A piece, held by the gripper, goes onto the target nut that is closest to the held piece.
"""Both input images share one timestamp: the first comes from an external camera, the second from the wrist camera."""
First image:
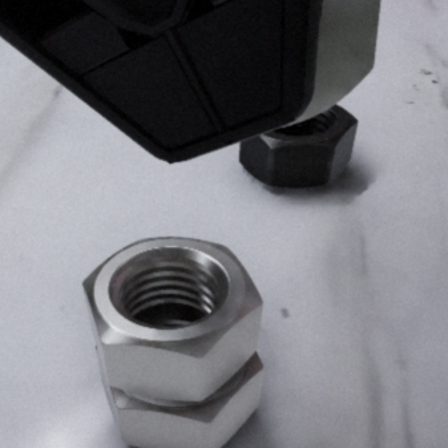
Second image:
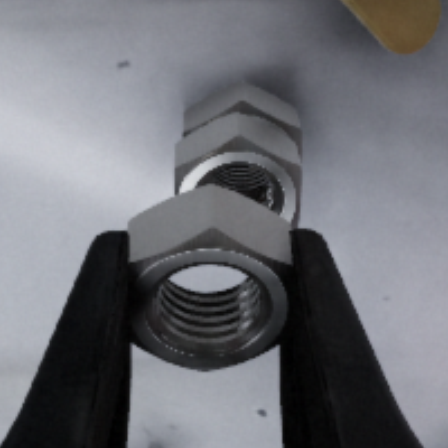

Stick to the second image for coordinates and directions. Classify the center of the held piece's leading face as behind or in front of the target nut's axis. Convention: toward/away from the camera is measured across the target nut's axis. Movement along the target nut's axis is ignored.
in front
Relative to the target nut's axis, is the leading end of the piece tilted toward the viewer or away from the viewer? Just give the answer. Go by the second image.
toward
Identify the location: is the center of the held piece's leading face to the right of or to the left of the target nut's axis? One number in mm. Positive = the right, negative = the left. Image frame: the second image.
-5.3
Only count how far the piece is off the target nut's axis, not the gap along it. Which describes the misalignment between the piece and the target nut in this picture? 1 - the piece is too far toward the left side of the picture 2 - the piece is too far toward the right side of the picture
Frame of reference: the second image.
1
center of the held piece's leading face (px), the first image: (243, 89)
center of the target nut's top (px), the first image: (168, 283)
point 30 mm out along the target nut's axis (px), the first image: (160, 81)
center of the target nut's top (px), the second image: (237, 202)
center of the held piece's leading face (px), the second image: (207, 251)
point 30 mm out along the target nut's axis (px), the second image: (247, 310)
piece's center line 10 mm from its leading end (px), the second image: (208, 299)
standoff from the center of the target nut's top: 26.5 mm
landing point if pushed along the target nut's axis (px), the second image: (205, 163)
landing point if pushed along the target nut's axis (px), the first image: (232, 263)
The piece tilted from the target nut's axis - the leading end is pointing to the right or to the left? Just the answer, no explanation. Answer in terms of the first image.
right
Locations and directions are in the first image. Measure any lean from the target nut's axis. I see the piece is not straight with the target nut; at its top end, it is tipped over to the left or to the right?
It is tipped to the left.
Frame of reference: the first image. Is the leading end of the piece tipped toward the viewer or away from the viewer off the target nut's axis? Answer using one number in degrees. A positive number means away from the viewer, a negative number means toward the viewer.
-1
